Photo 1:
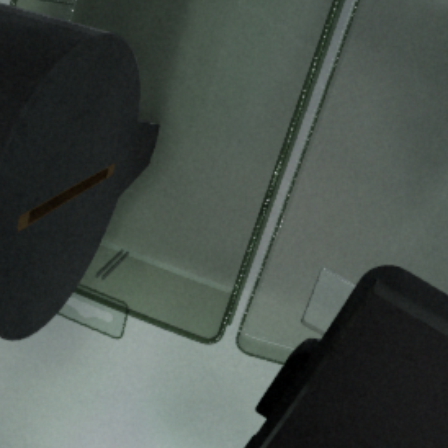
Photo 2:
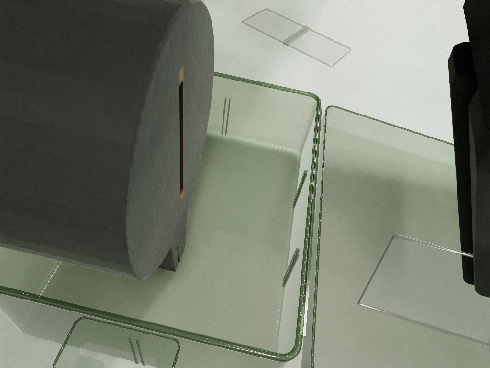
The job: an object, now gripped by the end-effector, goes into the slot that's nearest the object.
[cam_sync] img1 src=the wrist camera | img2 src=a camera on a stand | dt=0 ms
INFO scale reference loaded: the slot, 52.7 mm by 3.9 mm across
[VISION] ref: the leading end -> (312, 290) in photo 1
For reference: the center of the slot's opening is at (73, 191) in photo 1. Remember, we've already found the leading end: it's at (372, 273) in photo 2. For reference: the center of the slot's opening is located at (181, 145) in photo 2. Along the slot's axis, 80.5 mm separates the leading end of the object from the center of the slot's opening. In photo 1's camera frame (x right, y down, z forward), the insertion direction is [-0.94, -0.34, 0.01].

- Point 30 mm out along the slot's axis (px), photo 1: (163, 226)
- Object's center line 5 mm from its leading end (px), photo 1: (324, 297)
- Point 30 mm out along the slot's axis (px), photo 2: (262, 163)
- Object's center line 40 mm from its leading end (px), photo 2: (486, 307)
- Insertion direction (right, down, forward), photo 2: [-0.97, -0.22, 0.03]
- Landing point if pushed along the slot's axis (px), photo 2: (169, 225)
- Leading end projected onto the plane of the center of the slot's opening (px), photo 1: (100, 213)

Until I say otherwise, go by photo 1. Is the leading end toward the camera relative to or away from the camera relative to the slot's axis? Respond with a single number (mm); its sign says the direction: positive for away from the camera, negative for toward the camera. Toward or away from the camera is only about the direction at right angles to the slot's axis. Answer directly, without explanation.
32.2

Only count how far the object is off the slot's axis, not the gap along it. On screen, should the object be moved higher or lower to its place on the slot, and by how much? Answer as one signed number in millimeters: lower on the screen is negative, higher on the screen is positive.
+3.3 mm

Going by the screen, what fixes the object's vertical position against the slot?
Bring it higher

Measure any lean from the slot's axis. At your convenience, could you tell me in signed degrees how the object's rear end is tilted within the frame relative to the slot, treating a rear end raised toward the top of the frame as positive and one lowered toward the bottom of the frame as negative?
-10°

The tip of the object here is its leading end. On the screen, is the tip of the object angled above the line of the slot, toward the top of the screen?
Yes

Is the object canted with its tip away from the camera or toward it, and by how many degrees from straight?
Tip away from the camera, 3°

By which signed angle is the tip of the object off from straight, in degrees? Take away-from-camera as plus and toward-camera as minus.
+3°

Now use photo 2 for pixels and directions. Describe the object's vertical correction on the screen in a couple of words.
Move it up

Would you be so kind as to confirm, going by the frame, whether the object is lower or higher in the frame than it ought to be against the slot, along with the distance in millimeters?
Lower, 30.3 mm
